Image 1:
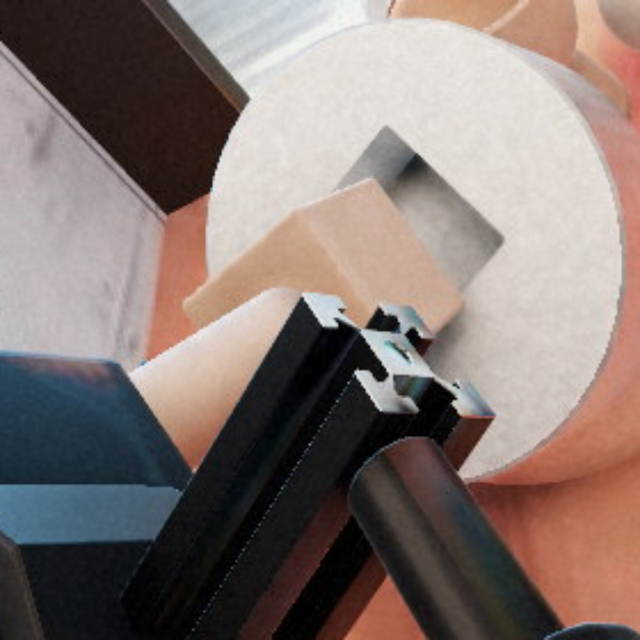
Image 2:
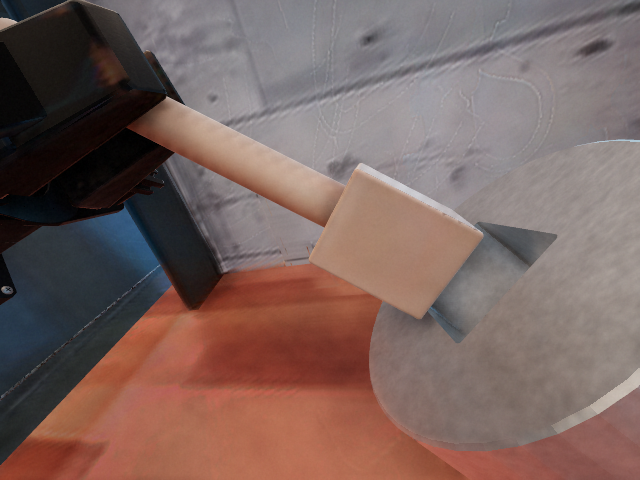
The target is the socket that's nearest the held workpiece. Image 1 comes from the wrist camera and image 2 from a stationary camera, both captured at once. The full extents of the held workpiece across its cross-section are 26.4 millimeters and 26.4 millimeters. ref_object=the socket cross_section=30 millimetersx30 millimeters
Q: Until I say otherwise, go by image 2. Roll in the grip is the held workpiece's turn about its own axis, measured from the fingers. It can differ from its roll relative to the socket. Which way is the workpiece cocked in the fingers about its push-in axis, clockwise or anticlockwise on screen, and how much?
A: clockwise, 18°

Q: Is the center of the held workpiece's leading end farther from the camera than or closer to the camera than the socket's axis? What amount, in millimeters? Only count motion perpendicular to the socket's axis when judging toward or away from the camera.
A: 7 mm farther

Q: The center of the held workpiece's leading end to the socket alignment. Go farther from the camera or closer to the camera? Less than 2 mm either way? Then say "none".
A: Closer

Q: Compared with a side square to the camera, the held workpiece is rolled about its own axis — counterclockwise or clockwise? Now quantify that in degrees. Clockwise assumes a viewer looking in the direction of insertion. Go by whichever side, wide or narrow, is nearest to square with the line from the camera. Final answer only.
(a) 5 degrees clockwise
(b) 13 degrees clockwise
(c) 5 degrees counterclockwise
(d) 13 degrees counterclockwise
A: b

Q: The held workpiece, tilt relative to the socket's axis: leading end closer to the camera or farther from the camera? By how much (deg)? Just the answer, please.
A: 3 degrees closer

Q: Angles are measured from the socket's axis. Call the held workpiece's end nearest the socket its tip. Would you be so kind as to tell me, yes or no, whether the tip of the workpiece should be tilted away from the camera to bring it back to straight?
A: Yes

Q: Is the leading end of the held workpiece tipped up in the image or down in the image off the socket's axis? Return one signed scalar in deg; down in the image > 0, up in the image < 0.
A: -11

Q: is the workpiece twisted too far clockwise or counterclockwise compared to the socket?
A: clockwise

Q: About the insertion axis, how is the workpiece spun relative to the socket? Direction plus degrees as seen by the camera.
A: CW 13°
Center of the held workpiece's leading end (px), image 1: [365, 280]
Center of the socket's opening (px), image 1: [392, 242]
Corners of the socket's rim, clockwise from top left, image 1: [385, 123], [507, 239], [399, 367], [289, 245]
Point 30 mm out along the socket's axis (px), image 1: [311, 246]
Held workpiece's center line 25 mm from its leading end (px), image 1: [307, 318]
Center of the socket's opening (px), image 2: [469, 272]
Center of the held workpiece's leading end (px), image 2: [438, 260]
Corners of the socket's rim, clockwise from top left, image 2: [478, 221], [560, 234], [457, 345], [413, 295]
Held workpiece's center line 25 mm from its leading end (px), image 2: [360, 220]
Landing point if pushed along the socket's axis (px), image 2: [452, 271]
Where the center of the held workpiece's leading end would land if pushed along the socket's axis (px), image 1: [377, 279]

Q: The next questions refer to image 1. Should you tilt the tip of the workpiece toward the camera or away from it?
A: toward

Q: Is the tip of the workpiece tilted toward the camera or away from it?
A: away
